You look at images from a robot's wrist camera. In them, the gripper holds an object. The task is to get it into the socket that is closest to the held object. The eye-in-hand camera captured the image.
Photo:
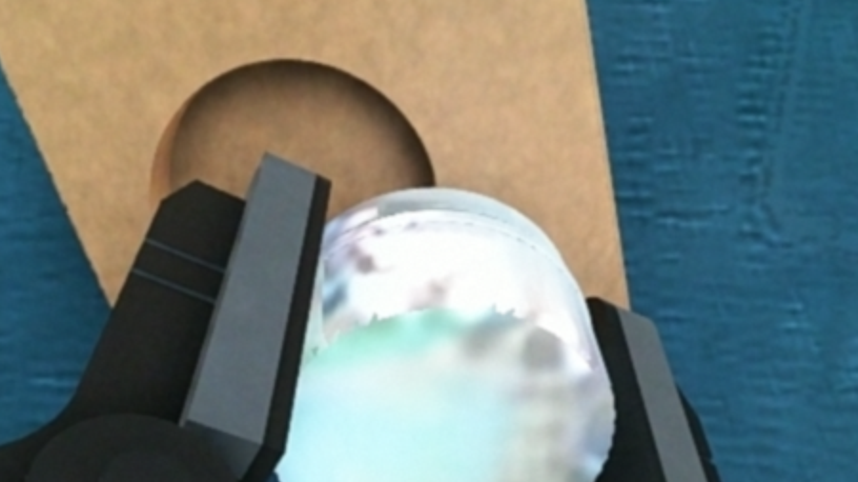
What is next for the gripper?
Tilt the object's rear end 2.6° to the left and 9.7° toward the viewer, pivoting on its leading end. Move the object 16.4 mm to the left and 2.4 mm toward the viewer. Then guide it straight in.
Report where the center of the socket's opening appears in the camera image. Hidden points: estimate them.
[295, 212]
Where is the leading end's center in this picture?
[426, 323]
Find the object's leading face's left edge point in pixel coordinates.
[276, 314]
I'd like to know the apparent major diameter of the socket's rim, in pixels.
295 px
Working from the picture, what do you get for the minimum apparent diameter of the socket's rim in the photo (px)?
277 px
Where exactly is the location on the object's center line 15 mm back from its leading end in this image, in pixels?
[438, 416]
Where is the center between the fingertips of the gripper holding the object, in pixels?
[424, 338]
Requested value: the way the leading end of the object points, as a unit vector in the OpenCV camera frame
[-0.04, -0.60, 0.80]
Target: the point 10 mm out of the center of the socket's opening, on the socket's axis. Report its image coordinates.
[287, 237]
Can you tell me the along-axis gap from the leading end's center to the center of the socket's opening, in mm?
26.1 mm
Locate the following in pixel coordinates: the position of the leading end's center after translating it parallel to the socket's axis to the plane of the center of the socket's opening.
[417, 241]
